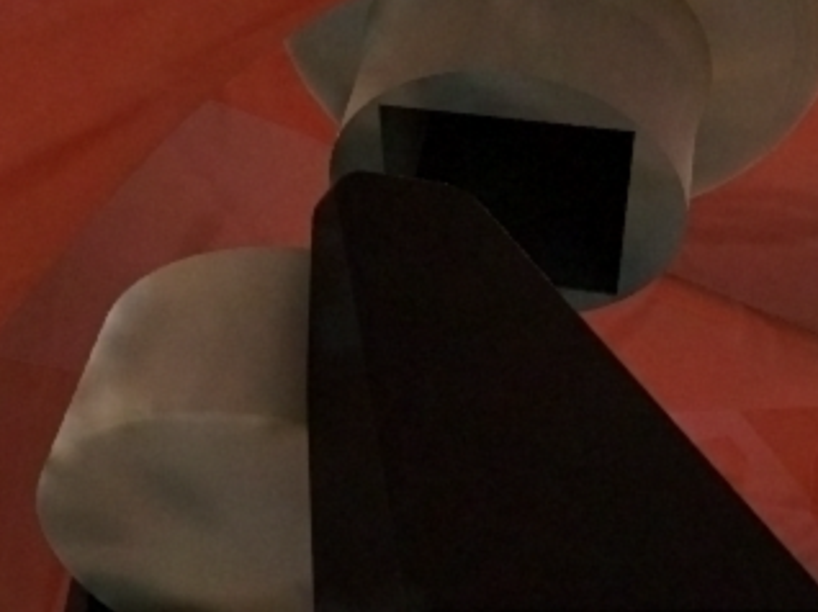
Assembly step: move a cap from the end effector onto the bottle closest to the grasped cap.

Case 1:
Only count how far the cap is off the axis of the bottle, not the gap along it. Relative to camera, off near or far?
Far

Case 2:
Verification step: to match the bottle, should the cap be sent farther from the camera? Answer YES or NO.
NO

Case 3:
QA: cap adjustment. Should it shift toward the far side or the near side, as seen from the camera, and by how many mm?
Near side, 2 mm

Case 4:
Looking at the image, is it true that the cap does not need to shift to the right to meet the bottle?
No

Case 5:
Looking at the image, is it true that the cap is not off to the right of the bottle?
Yes
